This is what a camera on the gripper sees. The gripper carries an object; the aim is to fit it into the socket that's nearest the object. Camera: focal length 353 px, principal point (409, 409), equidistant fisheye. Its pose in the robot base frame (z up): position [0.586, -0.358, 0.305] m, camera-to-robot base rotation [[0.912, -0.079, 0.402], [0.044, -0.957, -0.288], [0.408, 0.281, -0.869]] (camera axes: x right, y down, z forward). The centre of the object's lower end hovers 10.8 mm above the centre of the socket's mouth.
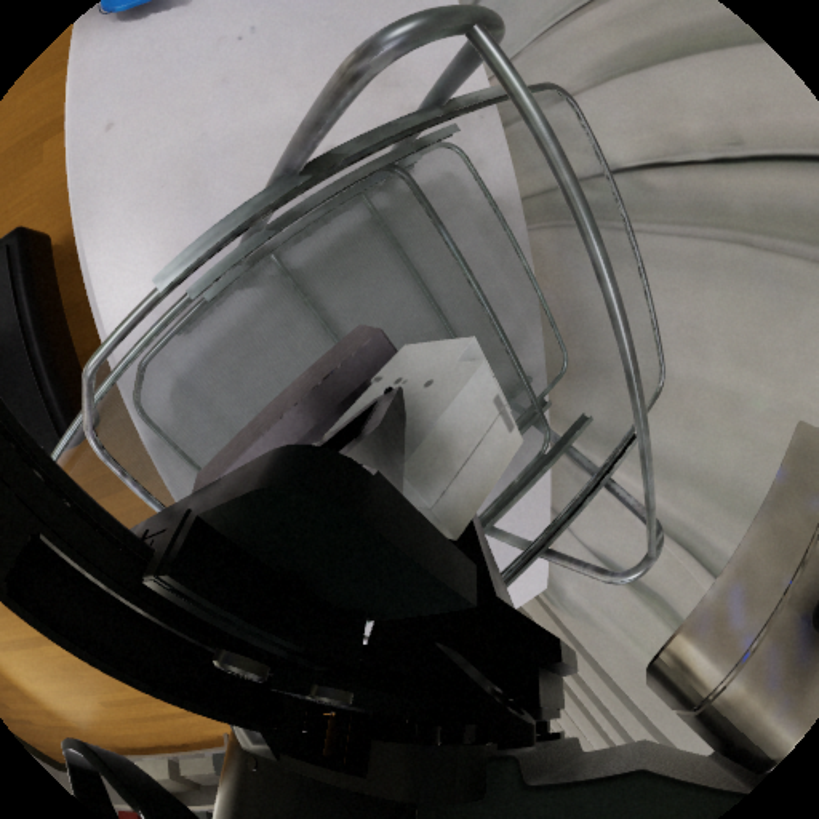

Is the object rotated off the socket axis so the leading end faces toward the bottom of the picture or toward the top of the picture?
Down
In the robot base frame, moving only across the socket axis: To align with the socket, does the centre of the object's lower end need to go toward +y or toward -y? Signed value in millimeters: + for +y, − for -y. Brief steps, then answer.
Move to the right ≈ -17.1 mm, along [1.00, 0.05, 0.00]
Move toward the bottom of the picture ≈ 17.6 mm, along [0.05, -1.00, 0.00]
y: -17.1 × 0.05 + 17.6 × -1.0 = -18.5 mm
Answer: -18.5
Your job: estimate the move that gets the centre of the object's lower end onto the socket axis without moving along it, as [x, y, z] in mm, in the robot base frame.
[-16.3, -18.4, 0.0]
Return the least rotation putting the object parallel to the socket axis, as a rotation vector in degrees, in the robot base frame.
[9, -11, 0]
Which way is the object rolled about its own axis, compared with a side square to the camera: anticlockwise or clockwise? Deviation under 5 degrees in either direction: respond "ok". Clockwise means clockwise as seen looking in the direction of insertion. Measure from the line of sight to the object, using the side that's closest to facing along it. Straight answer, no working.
Clockwise
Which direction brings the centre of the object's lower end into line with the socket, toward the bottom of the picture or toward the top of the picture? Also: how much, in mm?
Down, 17.6 mm
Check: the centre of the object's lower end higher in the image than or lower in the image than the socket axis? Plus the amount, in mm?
Higher, 17.6 mm
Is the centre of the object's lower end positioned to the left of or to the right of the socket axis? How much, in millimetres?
Right, 17.1 mm
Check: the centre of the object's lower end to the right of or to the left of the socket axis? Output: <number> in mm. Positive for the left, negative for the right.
-17.1
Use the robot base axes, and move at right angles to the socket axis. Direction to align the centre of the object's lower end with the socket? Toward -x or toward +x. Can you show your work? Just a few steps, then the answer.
Move to the right ≈ -17.1 mm, along [1.00, 0.05, 0.00]
Move toward the bottom of the picture ≈ 17.6 mm, along [0.05, -1.00, 0.00]
x: -17.1 × 1.0 + 17.6 × 0.05 = -16.2 mm
Answer: -x
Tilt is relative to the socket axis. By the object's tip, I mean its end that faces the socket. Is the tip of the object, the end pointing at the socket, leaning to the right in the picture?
No
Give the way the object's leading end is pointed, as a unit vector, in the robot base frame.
[-0.18, -0.15, -0.97]
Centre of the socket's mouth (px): (327, 470)
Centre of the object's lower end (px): (372, 435)
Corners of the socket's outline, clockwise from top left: (234, 500), (367, 378), (417, 440), (296, 548)
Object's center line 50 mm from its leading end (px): (460, 466)
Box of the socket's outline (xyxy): [234, 378, 417, 548]
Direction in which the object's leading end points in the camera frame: [-0.57, -0.12, 0.81]
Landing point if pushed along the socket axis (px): (364, 426)
